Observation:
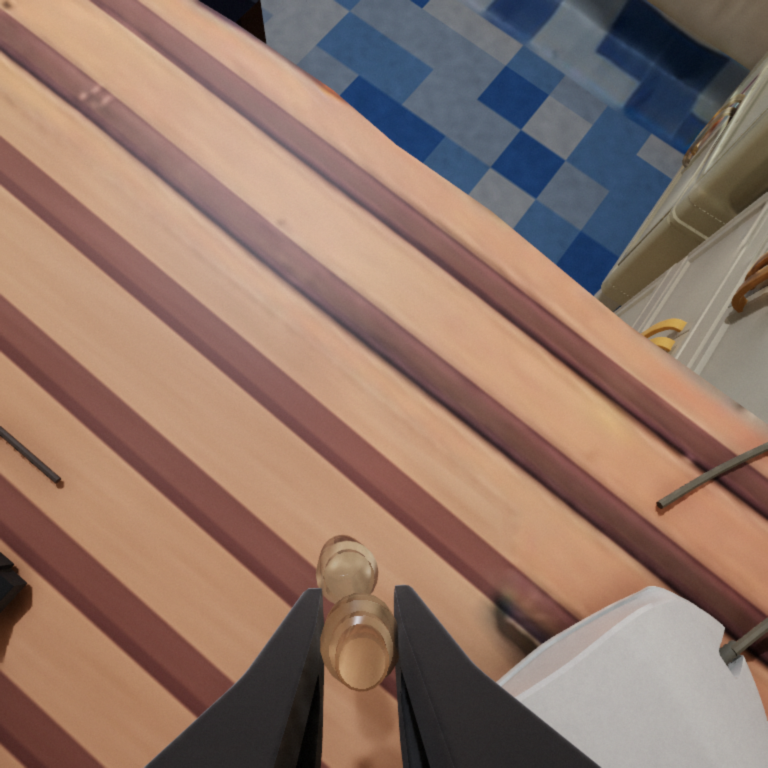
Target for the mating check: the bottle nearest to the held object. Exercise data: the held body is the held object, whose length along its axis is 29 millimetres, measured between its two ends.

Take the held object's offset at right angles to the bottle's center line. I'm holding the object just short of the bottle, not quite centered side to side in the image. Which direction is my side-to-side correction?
Leftward.
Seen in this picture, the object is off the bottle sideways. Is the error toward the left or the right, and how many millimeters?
Toward the right, 2 mm
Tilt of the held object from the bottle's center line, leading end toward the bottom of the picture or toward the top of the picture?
Down
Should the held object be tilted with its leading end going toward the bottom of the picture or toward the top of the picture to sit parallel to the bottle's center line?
Up
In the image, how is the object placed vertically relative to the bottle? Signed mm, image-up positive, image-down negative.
-9 mm
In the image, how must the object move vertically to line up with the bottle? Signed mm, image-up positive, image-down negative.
+9 mm
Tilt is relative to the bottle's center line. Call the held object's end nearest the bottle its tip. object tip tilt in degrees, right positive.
2
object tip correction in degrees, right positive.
-2
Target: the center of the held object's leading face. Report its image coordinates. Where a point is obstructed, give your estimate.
(360, 630)
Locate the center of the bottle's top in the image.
(349, 578)
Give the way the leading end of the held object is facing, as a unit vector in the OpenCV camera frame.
[-0.05, 0.26, 0.96]
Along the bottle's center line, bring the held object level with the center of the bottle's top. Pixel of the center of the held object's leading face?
(358, 626)
